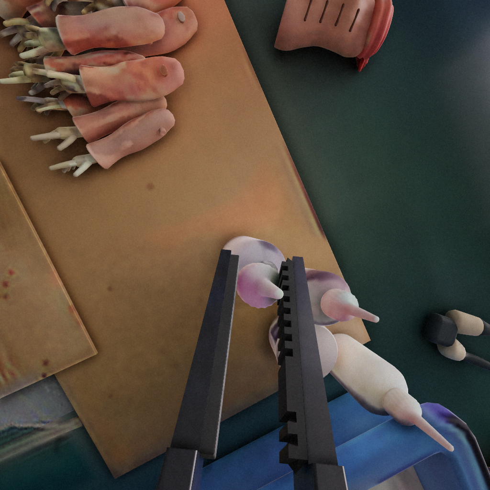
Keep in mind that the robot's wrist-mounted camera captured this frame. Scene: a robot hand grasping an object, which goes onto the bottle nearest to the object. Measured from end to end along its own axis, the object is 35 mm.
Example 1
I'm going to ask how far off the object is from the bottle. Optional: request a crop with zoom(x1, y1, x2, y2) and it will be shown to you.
zoom(190, 250, 310, 370)
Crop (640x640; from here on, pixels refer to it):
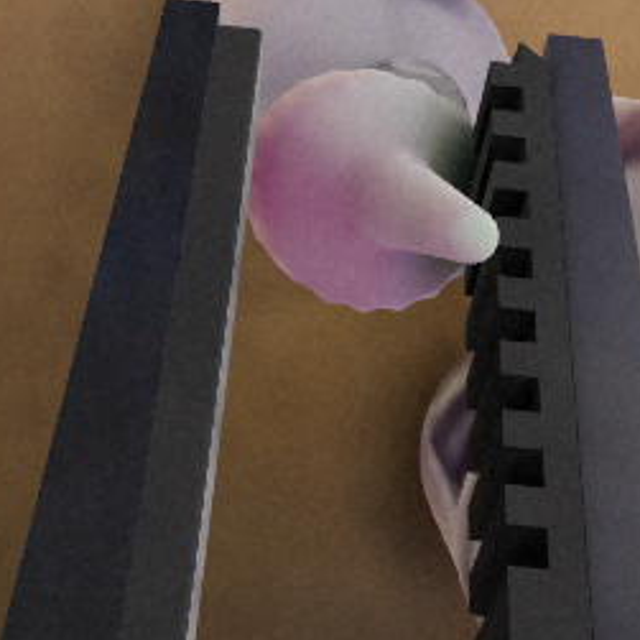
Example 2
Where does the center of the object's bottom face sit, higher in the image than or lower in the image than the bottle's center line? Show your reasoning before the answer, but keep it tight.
Leading end at (348, 178), bottle at (409, 133)
Gap along the axis ≈ 28.4 mm
Pushed straight on, it lands at (306, 116)
Its miss has a component of 18.6 px up in the image
Scale that way ≈ 10.24 px/mm
Offset = 18.6 / 10.24 = 1.8 mm
=> Higher
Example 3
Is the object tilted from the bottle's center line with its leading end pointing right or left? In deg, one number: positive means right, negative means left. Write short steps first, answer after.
Leading end at (348, 178)
30 mm back along its center line: (441, 222)
If it were straight, that would be at (428, 297)
The difference has a component of 14.3 px right
At about 18.43 px/mm, that's 14.3 / 18.43 = 0.8 mm
Its back end leans asin(0.8 / 30) = 2° that way, so its leading end points left
=> -2
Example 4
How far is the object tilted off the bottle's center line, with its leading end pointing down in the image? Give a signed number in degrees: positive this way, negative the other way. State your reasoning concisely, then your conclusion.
Leading end at (348, 178)
30 mm back along its center line: (441, 222)
If it were straight, that would be at (428, 297)
The difference has a component of 73.1 px up in the image
At about 18.44 px/mm, that's 73.1 / 18.44 = 4.0 mm
Its back end leans asin(4.0 / 30) = 8° that way, so its leading end points down in the image
=> +8
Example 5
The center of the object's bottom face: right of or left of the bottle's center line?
Left
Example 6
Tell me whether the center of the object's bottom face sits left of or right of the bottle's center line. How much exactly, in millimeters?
Left, 10.0 mm
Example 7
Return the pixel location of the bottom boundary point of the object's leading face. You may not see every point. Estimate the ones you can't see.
(350, 291)
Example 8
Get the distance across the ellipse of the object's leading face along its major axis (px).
223 px
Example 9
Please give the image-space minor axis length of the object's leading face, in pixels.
214 px
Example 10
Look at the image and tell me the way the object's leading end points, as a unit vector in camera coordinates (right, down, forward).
[-0.13, 0.07, 0.99]
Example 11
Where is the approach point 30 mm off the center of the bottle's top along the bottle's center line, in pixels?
(483, 204)
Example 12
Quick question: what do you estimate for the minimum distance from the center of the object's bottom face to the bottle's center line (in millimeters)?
10.2 mm
